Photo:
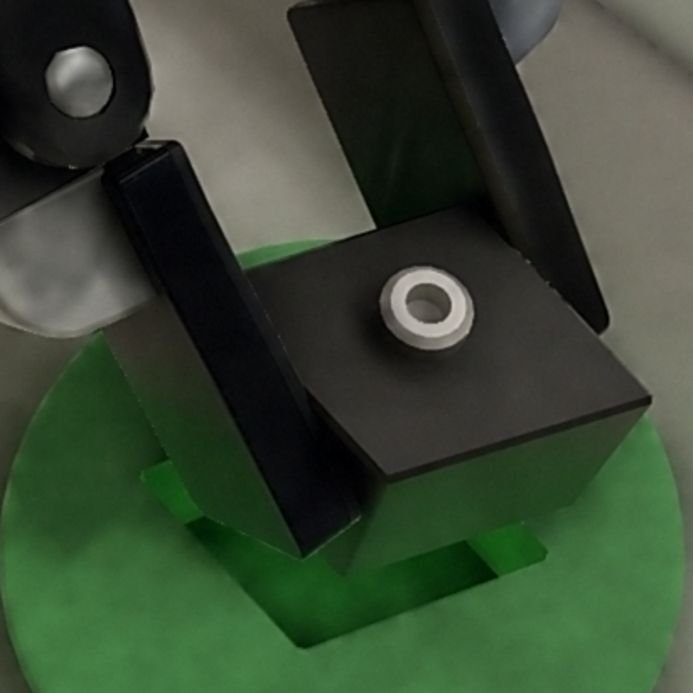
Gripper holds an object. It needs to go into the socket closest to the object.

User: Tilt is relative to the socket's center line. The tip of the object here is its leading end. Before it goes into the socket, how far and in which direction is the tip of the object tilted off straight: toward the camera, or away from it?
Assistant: 3° away from the camera
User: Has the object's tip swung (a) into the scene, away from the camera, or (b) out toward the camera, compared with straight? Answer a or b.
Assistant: a
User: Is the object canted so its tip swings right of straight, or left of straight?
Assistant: Left
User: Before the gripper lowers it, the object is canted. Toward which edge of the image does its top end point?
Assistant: Right
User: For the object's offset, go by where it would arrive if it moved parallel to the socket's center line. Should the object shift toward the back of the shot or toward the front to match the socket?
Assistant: Toward the front
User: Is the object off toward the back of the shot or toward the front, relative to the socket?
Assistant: Toward the back
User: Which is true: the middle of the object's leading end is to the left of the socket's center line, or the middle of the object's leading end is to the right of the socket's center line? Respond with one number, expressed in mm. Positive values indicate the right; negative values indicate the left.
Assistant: 4
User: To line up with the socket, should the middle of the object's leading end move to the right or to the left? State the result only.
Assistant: left
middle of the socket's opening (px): (341, 514)
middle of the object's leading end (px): (380, 455)
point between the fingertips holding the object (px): (400, 423)
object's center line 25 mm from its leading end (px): (430, 339)
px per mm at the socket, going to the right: 9.5
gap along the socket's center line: 10 mm
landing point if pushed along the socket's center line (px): (378, 496)
